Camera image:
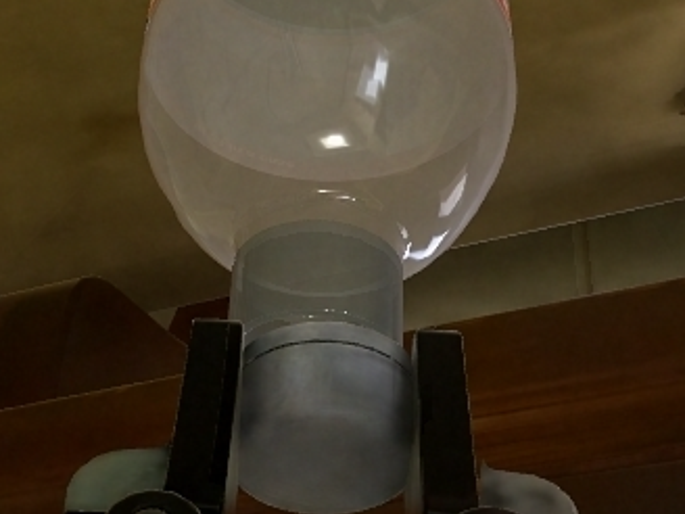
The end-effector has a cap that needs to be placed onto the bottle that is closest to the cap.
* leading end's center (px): (324, 378)
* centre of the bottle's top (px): (313, 359)
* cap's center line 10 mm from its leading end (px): (323, 436)
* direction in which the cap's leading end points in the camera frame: [0.03, -0.73, 0.69]
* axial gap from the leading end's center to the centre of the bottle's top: 0.47 cm
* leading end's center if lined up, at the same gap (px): (312, 387)
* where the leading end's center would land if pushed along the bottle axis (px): (325, 350)
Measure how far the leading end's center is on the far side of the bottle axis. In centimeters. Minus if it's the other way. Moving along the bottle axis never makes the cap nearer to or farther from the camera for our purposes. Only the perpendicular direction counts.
-0.27
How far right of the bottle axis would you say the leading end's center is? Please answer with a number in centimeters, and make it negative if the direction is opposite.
+0.16
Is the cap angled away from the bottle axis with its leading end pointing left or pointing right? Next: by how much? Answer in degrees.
1° left
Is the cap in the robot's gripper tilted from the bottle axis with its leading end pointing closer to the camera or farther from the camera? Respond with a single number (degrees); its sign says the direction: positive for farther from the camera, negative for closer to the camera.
+6
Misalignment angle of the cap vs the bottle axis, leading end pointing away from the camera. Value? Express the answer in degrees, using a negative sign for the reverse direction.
+6
